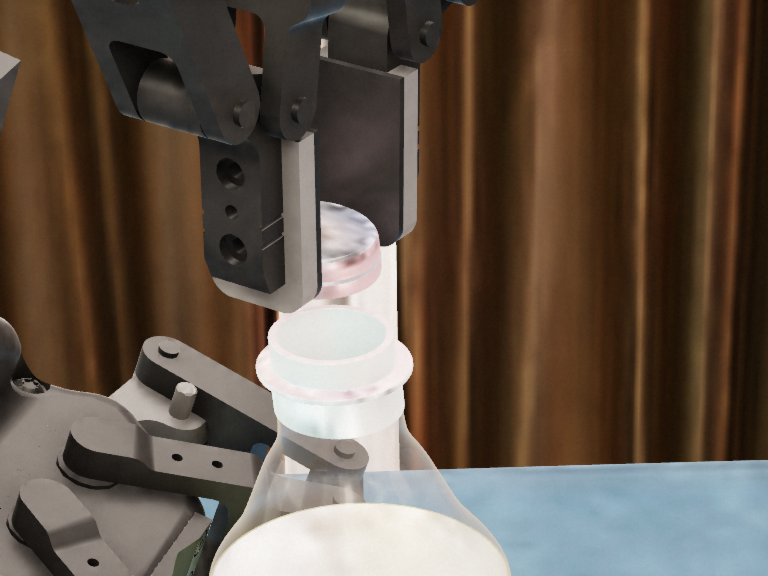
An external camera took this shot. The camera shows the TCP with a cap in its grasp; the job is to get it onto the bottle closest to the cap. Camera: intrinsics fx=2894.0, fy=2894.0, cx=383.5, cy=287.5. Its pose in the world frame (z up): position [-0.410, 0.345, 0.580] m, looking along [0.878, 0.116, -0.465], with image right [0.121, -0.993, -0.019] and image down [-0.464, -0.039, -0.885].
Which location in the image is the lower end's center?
[310, 265]

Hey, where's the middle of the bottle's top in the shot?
[330, 332]

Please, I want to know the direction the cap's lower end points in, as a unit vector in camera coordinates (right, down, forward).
[-0.06, 0.87, 0.49]

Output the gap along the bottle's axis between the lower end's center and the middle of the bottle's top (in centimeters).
0.64 cm

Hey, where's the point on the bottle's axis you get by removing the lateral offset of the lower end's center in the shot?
[330, 304]

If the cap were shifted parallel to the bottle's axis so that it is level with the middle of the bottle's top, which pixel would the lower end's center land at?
[311, 293]

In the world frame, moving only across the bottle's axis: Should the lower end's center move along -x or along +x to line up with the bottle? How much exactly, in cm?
-x, 1.60 cm

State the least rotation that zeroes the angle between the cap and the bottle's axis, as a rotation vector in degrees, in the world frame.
[-4, 1, 0]

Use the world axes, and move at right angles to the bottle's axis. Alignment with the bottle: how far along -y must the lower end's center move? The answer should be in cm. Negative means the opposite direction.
0.61

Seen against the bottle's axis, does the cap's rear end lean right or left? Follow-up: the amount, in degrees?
right, 4°

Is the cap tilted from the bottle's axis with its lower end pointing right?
no

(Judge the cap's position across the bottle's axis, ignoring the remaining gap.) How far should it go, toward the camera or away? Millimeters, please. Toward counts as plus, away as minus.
+16.8 mm

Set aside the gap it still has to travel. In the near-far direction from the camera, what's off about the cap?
It's too far from the camera.

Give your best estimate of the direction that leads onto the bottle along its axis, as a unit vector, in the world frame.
[0.00, 0.00, -1.00]
